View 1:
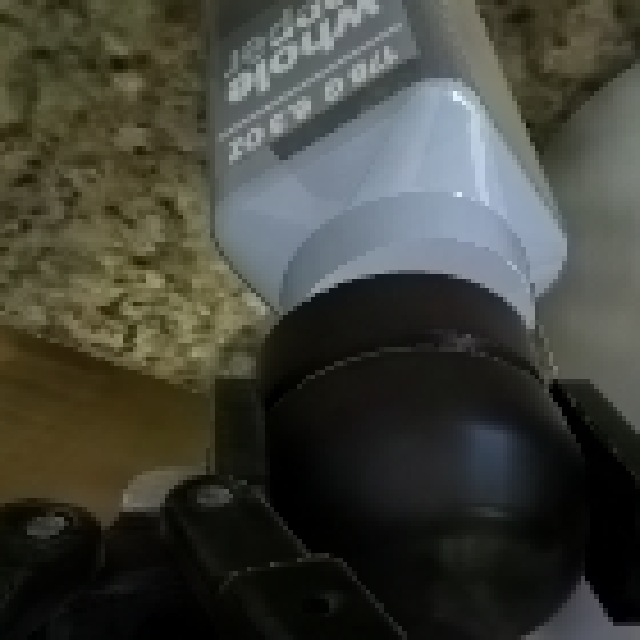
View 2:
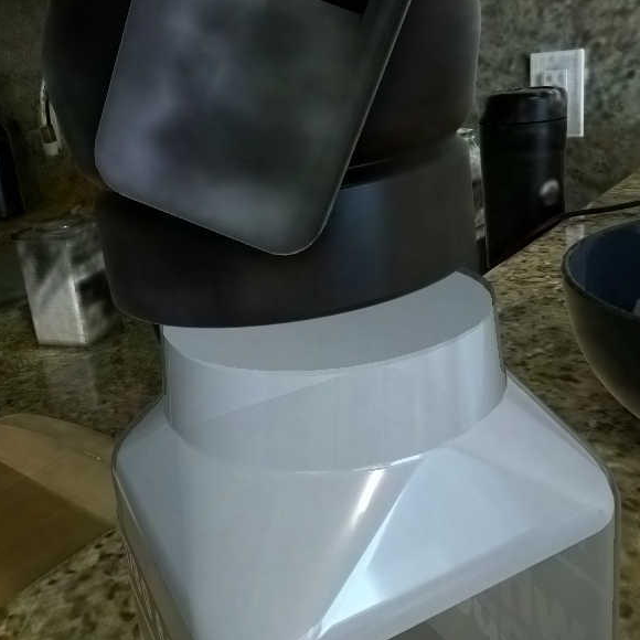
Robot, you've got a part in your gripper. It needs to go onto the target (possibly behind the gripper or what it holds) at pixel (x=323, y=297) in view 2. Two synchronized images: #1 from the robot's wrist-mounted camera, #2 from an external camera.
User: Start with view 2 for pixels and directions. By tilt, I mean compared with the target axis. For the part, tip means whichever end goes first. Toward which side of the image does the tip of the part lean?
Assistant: Right

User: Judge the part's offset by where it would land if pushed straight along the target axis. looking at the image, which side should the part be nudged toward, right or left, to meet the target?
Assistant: right

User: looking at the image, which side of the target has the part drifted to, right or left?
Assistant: left

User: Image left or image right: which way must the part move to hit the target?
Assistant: Image right

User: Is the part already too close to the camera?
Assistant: No

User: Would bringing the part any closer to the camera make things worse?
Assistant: No

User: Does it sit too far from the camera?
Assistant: Yes.
